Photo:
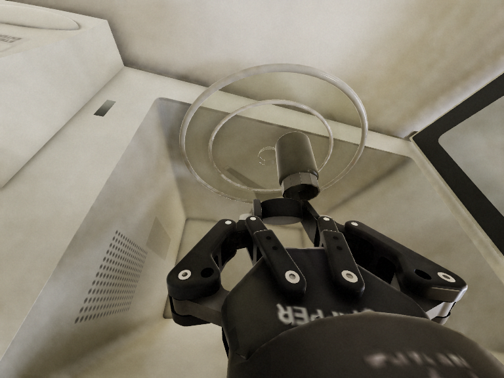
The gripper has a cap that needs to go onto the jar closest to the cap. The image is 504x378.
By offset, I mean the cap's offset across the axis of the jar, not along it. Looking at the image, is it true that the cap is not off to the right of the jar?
Yes
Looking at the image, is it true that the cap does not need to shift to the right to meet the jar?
No
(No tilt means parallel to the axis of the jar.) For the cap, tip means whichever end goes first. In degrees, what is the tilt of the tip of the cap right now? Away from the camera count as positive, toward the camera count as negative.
-9°
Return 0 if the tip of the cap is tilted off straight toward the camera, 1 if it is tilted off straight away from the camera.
0
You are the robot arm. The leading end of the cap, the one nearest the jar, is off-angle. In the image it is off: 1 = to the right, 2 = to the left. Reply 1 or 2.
1
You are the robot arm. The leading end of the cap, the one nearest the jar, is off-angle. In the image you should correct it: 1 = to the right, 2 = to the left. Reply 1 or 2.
2
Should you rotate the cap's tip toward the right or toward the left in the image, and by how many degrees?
Toward the left, 3°
